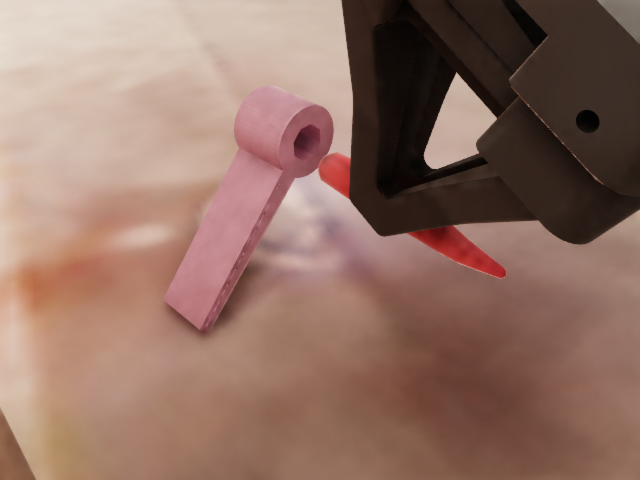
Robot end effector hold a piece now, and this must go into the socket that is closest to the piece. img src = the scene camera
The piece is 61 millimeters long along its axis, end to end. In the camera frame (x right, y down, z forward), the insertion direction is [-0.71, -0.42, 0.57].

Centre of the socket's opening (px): (307, 142)
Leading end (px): (321, 161)
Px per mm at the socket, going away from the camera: 2.3
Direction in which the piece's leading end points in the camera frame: [-0.72, -0.51, 0.48]
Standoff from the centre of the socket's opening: 5.4 mm
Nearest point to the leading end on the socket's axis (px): (320, 148)
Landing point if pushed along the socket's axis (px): (308, 154)

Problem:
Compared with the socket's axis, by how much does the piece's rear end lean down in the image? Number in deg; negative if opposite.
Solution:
5

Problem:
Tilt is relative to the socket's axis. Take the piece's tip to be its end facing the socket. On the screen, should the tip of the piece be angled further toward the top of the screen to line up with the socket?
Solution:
No

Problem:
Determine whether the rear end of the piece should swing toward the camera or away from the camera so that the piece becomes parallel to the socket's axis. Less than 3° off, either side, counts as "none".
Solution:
Toward

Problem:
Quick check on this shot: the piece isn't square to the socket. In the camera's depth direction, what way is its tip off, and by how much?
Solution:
Toward the camera, 6°

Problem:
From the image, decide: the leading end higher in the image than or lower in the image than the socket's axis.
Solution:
Lower

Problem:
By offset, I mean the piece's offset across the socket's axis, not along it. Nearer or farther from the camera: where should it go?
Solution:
nearer

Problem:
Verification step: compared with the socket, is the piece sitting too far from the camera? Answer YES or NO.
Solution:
YES
